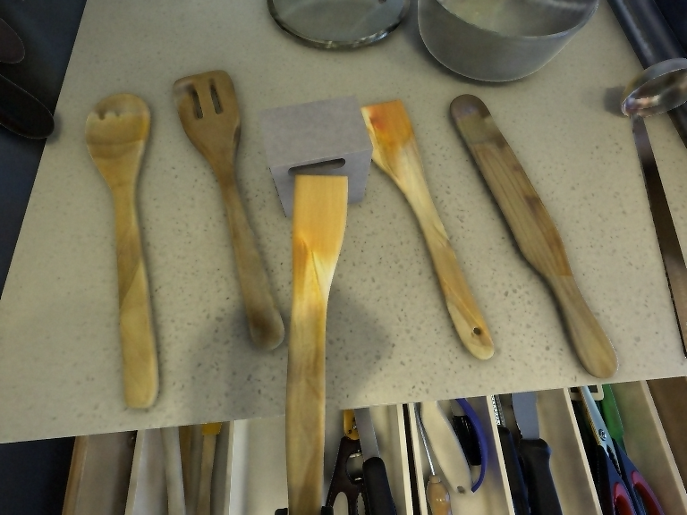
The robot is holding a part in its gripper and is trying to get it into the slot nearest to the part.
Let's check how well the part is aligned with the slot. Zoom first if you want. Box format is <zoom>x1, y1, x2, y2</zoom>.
<zoom>210, 120, 490, 400</zoom>
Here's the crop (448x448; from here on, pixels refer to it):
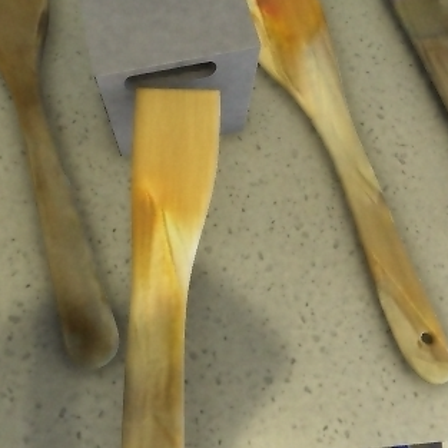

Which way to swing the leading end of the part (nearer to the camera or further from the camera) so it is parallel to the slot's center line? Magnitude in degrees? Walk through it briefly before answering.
If it were straight, the part would be seen about 57° from end-on
It's seen about 55° from end-on
Its rear end leans 57 - 55 = 2° nearer to the camera, so its leading end points further from the camera
Final answer: Nearer, 2°

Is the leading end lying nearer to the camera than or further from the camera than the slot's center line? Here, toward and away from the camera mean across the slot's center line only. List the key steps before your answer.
Leading end at [178, 90], slot at [170, 76]
Gap along the axis ≈ 6.0 mm
Pushed straight in, it lands at [175, 78]
Its miss has a component of 3.5 px further from the camera
Scale that way ≈ 1.32 px/mm
Offset = 3.5 / 1.32 = 2.7 mm
Final answer: Further
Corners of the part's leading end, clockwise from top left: [135, 85], [220, 87], [219, 94], [136, 92]
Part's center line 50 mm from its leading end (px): [175, 192]
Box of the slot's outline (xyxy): [124, 62, 216, 90]
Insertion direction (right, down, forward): [-0.24, -0.92, 0.29]
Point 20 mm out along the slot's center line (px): [180, 114]
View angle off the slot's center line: 55°
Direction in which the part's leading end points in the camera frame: [-0.01, -0.95, 0.33]
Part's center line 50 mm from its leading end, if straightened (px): [204, 189]
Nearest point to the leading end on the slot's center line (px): [173, 87]
